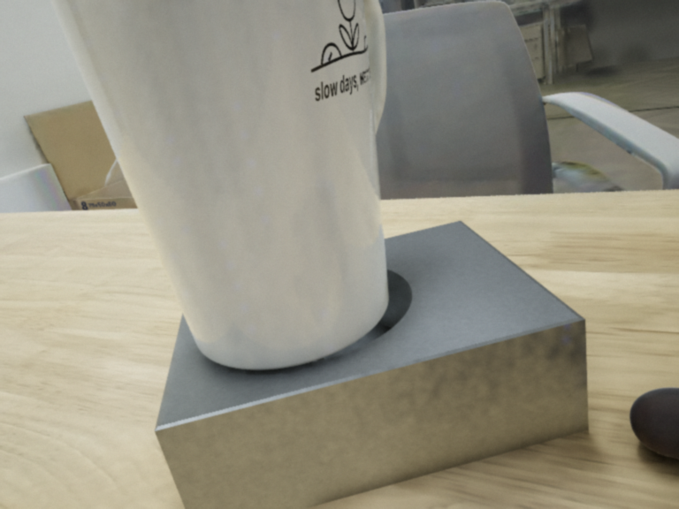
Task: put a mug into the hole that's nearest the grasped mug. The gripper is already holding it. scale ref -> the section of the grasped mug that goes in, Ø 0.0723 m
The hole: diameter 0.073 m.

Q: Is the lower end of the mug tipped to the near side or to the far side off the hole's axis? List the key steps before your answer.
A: If it were straight, the mug would be seen about 63° from end-on
It's seen about 62° from end-on
Its upper end leans 63 - 62 = 1° to the near side, so its lower end points to the far side
So: Far side
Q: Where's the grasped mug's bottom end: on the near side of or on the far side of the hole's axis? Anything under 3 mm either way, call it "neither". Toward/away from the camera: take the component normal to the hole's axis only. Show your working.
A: Lower end at (293, 314), hole at (311, 307)
Gap along the axis ≈ 1.4 mm
Pushed straight in, it lands at (294, 317)
Its miss has a component of 6.1 px to the near side
Scale that way ≈ 1.26 px/mm
Offset = 6.1 / 1.26 = 4.8 mm
So: Near side
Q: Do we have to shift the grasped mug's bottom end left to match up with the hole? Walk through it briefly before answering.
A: Lower end at (293, 314), hole at (311, 307)
Gap along the axis ≈ 1.4 mm
Pushed straight in, it lands at (294, 317)
Its miss has a component of 19.9 px left
Scale that way ≈ 2.8 px/mm
Offset = 19.9 / 2.8 = 7.1 mm
So: No
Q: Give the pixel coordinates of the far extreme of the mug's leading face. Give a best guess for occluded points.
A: (285, 275)
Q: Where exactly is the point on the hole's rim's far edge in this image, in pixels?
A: (301, 270)
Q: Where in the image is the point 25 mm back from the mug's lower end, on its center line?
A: (277, 250)
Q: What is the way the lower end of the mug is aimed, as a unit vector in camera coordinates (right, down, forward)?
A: [0.18, 0.90, 0.40]
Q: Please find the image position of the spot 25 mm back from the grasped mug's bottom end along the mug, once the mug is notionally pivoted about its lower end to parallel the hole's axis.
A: (276, 249)
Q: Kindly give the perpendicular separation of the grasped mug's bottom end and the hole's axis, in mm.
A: 8.6
